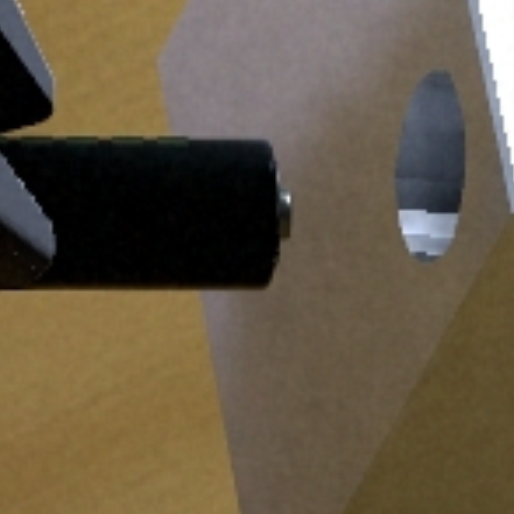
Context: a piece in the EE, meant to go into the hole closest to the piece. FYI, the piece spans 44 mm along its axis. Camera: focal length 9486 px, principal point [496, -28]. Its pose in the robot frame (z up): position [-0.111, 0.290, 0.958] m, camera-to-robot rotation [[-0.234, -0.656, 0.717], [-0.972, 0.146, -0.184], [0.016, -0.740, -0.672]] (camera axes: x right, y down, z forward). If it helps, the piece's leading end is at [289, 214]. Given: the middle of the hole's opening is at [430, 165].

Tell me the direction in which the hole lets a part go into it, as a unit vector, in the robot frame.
[0.00, -0.96, -0.27]
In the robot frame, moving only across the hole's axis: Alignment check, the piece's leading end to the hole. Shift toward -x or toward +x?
+x
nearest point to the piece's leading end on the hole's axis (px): [292, 157]
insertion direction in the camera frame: [0.93, 0.06, 0.36]
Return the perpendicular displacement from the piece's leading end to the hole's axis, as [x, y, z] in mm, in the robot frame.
[2.6, -0.8, 2.7]
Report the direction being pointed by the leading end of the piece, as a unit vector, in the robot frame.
[-0.14, -0.99, -0.08]
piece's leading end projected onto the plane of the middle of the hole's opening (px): [427, 222]
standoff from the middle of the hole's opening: 10 mm
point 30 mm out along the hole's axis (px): [6, 140]
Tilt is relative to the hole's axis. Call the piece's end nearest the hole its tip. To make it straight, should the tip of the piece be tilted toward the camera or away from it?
The tip should be tilted 13° away from the camera.
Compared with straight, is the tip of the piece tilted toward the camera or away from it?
The tip is tilted 13° toward the camera.
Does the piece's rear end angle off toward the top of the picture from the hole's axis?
no
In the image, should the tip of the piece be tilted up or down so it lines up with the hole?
down
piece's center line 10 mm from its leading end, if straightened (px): [148, 206]
